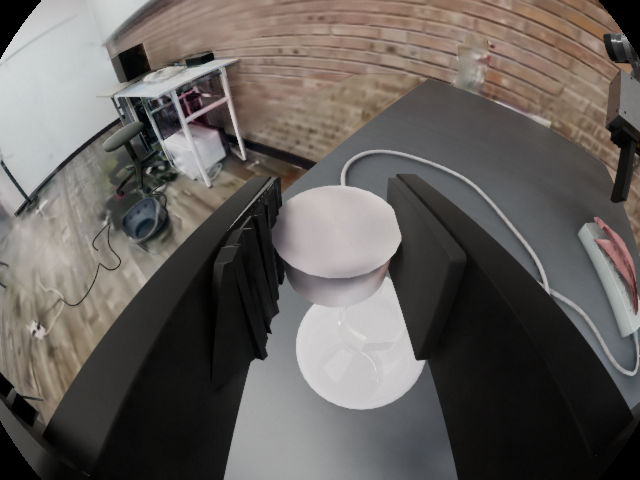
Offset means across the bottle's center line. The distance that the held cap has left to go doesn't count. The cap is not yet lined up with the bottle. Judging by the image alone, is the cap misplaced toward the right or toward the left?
Toward the left

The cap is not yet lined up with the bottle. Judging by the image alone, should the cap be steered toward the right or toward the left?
Toward the right

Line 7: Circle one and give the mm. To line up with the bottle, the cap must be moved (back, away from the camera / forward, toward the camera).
Forward, toward the camera, 6.7 mm

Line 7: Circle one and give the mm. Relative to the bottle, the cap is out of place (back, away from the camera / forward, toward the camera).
Back, away from the camera, 6.7 mm

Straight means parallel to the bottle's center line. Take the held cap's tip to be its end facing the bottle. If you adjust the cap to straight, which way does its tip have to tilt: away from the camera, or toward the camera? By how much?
Away from the camera, 6 degrees

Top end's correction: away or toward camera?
toward
